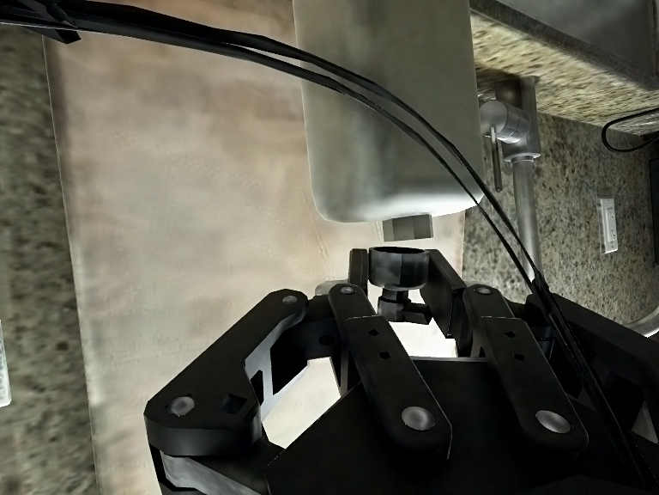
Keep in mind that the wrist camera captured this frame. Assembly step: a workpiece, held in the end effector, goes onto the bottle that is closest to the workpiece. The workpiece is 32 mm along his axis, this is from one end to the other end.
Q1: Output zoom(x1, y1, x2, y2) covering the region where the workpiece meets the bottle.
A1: zoom(340, 220, 470, 350)
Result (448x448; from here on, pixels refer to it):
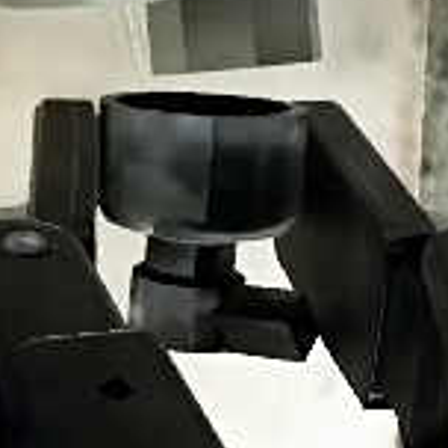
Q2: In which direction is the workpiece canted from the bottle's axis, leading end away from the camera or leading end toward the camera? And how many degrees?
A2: 6 deg toward
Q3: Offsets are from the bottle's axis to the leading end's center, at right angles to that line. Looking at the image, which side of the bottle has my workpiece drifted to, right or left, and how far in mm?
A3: Left, 4.3 mm
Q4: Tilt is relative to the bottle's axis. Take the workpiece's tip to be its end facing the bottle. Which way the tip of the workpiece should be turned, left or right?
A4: It should be turned to the left.
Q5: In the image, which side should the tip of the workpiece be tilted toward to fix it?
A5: Left
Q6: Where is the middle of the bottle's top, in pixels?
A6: (236, 68)
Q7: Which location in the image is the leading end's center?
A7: (202, 99)
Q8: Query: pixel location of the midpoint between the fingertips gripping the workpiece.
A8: (183, 163)
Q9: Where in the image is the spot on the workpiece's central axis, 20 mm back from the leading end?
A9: (189, 256)
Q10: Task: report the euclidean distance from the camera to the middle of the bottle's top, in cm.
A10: 15.4 cm
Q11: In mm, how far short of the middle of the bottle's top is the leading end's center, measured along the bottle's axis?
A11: 3.6 mm
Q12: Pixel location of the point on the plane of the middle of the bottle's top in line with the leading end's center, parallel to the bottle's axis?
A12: (200, 70)
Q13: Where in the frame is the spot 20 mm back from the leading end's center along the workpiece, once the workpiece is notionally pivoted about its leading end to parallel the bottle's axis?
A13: (217, 261)
